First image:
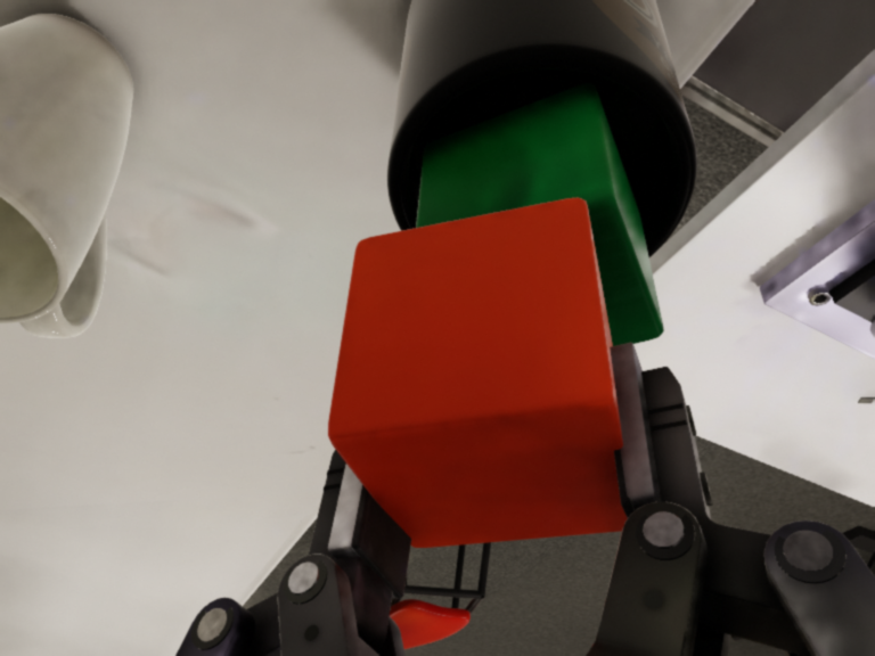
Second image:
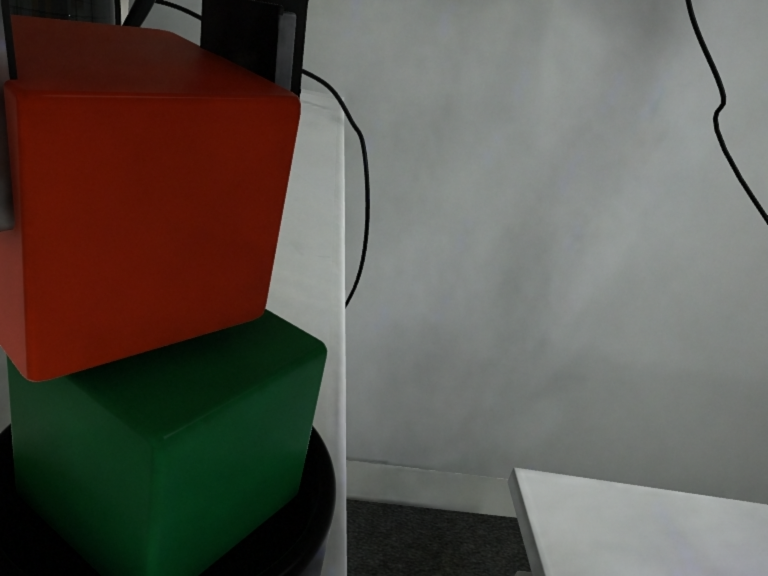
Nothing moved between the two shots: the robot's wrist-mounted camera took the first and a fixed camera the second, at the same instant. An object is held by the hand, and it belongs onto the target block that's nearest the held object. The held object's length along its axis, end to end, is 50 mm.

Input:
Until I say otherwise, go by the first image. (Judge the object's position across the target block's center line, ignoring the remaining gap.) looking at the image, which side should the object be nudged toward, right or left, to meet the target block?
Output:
right
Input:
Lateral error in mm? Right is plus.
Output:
-12 mm
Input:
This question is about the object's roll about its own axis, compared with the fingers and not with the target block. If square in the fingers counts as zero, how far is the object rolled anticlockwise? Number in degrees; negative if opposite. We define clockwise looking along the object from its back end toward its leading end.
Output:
-7
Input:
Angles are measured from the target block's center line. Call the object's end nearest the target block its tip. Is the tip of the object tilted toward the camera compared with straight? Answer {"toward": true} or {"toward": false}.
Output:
{"toward": true}
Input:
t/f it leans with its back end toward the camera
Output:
false
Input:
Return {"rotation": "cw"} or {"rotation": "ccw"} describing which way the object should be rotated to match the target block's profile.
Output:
{"rotation": "ccw"}
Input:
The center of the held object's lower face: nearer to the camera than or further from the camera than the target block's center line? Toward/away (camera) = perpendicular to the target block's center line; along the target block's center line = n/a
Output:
nearer
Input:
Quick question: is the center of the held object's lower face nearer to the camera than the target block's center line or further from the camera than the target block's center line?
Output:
nearer
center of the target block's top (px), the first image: (543, 303)
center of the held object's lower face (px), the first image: (492, 292)
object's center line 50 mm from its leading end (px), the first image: (494, 487)
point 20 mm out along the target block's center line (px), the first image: (547, 365)
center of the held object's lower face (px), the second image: (106, 289)
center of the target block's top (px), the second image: (177, 332)
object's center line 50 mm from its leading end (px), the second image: (113, 52)
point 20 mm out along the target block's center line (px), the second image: (183, 252)
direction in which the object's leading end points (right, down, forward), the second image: [-0.23, 0.85, 0.47]
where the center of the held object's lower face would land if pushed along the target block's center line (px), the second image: (105, 315)
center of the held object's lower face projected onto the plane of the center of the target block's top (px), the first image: (492, 272)
